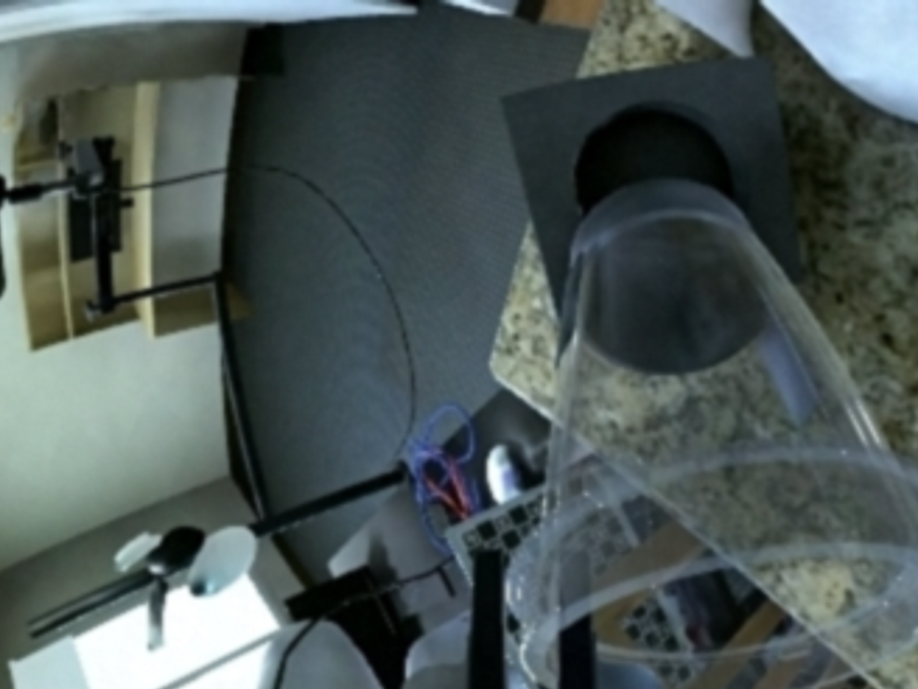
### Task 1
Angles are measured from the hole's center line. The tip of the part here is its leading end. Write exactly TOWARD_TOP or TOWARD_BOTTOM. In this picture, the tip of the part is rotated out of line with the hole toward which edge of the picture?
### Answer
TOWARD_TOP

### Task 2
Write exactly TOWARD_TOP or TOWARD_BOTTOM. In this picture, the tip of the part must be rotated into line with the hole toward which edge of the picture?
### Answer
TOWARD_BOTTOM

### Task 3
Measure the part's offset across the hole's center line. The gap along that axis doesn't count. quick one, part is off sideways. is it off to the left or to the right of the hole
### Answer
to the left

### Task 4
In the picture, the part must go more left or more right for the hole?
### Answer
More right

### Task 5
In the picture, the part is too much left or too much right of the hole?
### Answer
Too much left

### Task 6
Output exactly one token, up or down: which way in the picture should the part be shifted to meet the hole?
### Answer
up

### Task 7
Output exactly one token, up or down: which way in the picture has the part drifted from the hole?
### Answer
down

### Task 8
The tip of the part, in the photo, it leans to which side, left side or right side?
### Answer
left

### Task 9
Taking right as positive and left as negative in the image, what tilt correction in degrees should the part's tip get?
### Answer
2°

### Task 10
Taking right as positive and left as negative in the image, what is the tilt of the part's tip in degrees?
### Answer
-2°
